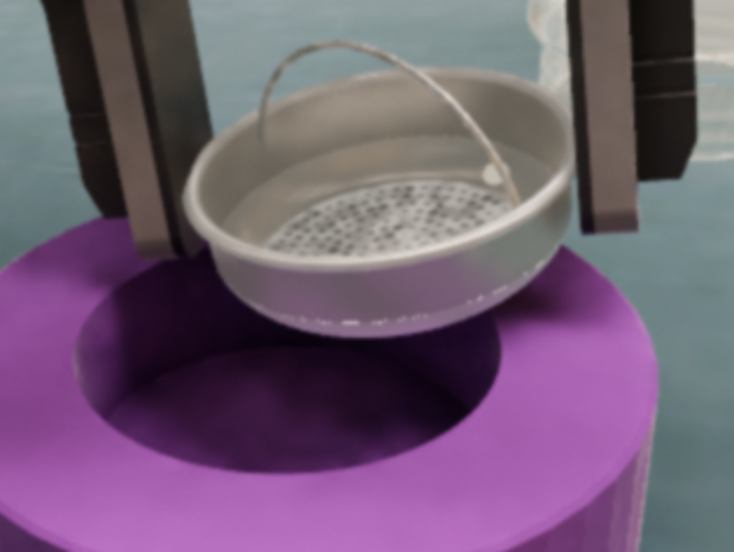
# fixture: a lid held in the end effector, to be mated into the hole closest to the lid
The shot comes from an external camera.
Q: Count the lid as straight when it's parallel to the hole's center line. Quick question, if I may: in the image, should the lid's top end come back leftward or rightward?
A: It should come back 9° rightward.
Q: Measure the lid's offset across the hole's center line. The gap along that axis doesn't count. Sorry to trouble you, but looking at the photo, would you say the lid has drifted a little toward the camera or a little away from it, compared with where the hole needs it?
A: away
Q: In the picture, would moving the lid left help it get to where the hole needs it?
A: Yes
